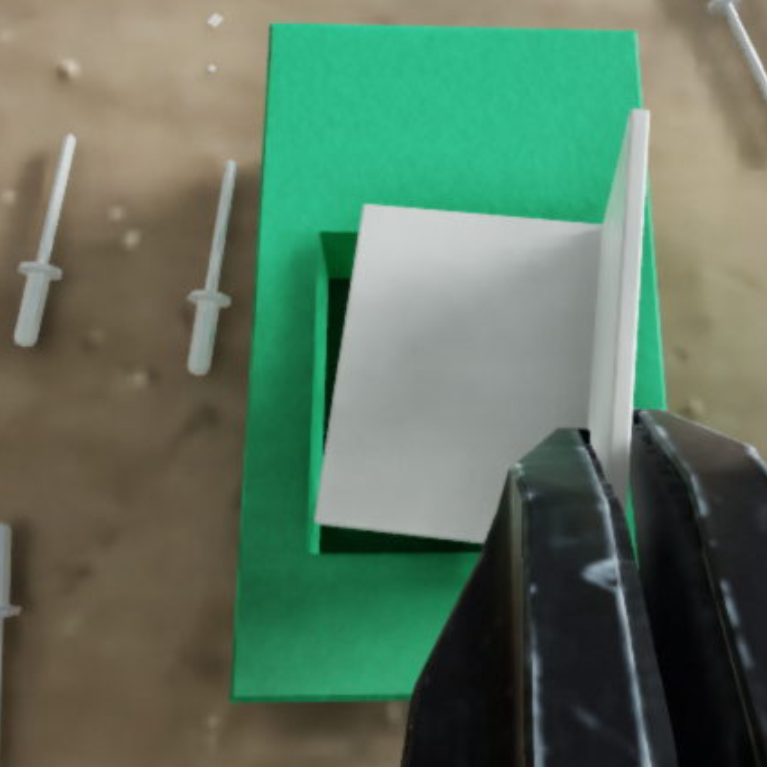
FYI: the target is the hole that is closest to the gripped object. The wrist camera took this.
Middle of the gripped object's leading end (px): [472, 371]
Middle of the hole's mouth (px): [445, 384]
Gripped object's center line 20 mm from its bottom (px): [465, 329]
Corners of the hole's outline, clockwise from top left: [318, 231], [568, 234], [584, 552], [306, 553]
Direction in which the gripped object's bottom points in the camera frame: [0.05, 0.32, 0.94]

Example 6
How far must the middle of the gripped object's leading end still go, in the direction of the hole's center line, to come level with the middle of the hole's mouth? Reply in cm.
Unclear from nearly end-on: about 0.1 to 1.5 cm. A look from the side would help.
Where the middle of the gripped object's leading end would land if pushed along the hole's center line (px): [469, 379]

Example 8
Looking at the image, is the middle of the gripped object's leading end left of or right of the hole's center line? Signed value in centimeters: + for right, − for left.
0.3

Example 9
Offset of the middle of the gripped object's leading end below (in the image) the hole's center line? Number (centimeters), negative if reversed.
-0.1

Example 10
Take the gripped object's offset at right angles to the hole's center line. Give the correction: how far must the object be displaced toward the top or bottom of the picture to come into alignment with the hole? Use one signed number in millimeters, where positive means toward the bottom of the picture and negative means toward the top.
+1 mm

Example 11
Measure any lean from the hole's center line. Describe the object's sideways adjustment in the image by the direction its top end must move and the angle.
Right, 6°

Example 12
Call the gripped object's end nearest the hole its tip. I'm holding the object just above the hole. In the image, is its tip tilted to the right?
Yes

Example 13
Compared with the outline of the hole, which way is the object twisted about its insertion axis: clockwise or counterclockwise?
It's twisted clockwise.

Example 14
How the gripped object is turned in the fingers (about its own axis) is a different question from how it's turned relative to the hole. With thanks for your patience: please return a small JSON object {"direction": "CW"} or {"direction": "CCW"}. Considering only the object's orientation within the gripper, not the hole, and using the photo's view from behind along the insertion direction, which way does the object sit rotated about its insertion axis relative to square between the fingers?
{"direction": "CW"}

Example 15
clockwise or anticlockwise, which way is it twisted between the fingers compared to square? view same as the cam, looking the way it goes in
clockwise
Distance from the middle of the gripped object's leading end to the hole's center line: 0.3 cm
